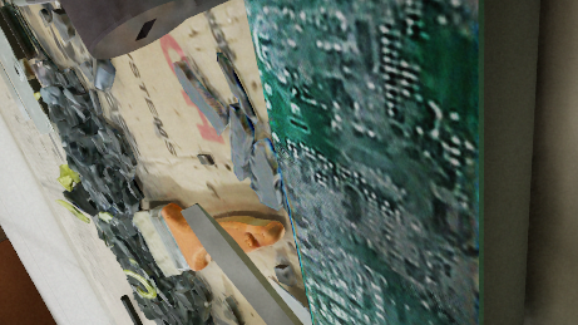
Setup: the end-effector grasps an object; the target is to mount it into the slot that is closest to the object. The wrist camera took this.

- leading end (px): [188, 207]
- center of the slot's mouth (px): [145, 30]
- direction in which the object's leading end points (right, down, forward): [-0.60, -0.78, -0.17]
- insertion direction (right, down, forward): [-0.49, -0.87, -0.02]
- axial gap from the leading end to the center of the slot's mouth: 26.6 mm
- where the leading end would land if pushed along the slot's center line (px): [106, 63]
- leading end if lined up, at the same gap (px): [232, 183]
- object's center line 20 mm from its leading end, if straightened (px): [249, 314]
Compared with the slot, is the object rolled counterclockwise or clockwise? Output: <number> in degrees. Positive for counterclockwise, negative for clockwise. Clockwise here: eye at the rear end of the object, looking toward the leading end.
-16.0
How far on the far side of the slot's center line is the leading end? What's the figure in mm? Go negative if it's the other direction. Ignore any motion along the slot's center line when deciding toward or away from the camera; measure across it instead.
+7.4
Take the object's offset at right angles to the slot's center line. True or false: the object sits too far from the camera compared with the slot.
True
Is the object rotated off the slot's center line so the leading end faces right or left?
left
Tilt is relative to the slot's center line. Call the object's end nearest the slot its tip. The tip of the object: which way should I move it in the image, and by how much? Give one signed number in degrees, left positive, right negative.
-9.1°
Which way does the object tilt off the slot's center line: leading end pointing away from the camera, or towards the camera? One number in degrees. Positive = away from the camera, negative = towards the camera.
-7.7
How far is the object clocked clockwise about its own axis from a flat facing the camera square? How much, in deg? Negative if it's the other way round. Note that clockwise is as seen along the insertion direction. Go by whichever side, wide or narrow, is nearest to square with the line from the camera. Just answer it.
+32.4
